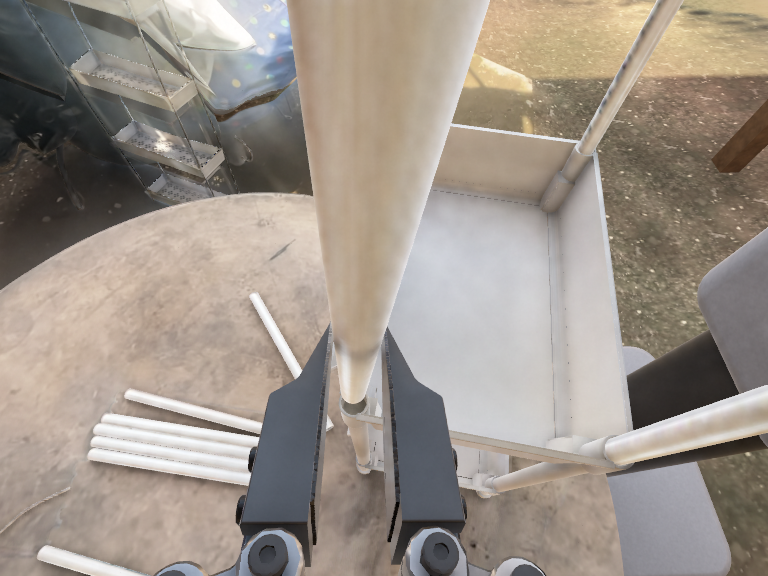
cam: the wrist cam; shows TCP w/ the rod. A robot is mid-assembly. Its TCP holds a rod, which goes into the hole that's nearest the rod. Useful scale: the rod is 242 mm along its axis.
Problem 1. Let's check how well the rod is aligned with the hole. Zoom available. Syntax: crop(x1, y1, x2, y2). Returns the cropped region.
crop(310, 340, 410, 440)
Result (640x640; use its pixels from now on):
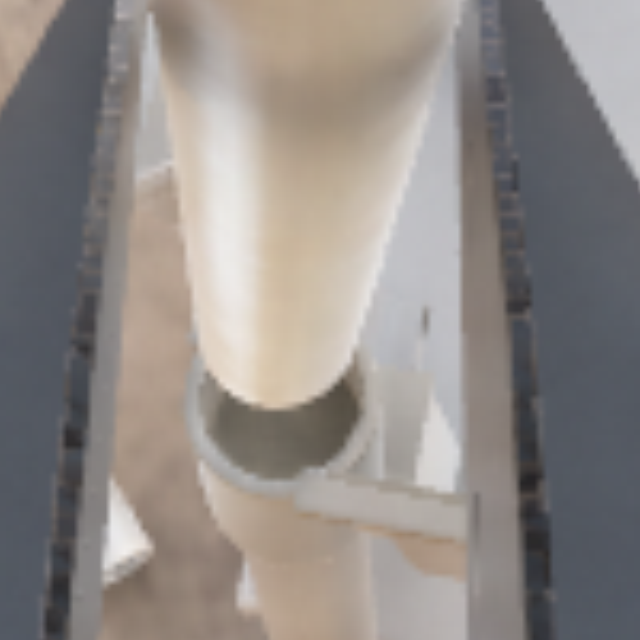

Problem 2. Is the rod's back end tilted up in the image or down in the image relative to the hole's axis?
Down

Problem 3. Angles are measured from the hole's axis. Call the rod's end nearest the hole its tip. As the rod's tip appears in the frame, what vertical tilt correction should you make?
Tip tilted down

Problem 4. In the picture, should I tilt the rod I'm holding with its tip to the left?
No

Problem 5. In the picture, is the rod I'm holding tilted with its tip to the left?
Yes

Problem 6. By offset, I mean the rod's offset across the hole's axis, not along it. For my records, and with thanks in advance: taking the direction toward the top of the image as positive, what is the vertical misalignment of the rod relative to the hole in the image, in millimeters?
+3 mm

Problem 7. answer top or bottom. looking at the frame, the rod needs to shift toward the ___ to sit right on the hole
bottom

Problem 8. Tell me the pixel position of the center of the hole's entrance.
(281, 396)

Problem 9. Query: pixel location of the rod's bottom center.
(277, 325)

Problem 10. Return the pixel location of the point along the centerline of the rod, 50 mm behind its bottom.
(285, 231)

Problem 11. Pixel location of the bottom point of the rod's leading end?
(274, 408)

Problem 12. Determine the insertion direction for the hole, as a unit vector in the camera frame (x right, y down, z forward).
[-0.02, 0.50, 0.87]

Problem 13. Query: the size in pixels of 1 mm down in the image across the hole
10.9

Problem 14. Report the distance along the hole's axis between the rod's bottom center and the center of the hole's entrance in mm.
Unclear when looking along the axis: probably 2 to 28 mm. A side view would settle it.

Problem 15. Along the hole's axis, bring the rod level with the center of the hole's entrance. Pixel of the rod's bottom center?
(284, 364)

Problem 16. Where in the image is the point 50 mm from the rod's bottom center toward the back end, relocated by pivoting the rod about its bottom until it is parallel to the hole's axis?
(247, 130)
